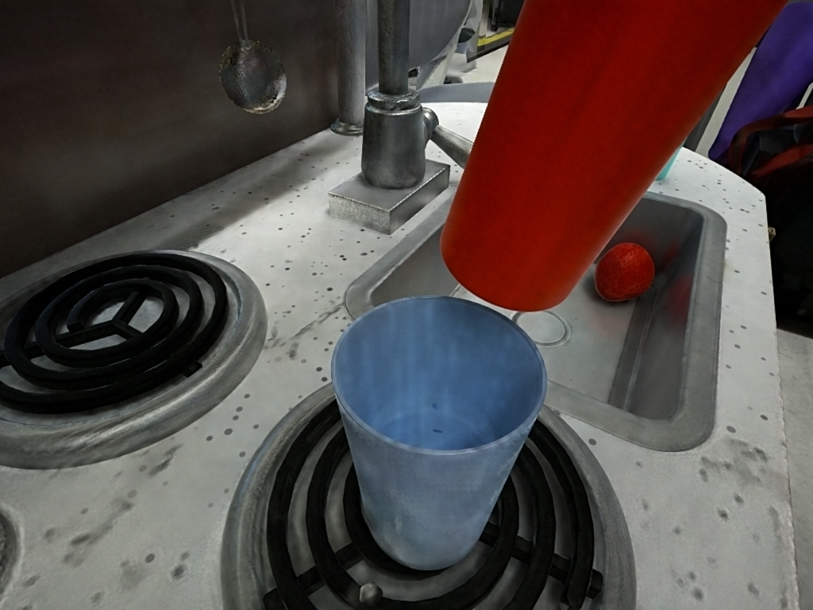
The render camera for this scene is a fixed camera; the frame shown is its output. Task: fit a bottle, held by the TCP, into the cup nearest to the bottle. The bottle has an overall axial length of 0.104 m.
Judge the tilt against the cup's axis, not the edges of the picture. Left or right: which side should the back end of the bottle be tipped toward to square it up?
Left

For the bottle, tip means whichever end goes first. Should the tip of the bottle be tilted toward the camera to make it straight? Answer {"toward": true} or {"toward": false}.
{"toward": true}

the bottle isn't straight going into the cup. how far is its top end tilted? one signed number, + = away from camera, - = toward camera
-7°

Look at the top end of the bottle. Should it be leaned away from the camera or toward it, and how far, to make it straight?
Away from the camera, 7 degrees

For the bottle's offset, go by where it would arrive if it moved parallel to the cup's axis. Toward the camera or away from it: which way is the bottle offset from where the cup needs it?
Away

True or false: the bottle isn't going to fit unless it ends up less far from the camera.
True

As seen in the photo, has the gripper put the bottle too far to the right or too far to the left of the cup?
It has put it too far to the right.

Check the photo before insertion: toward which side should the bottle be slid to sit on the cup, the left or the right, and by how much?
The left, 11.6 mm
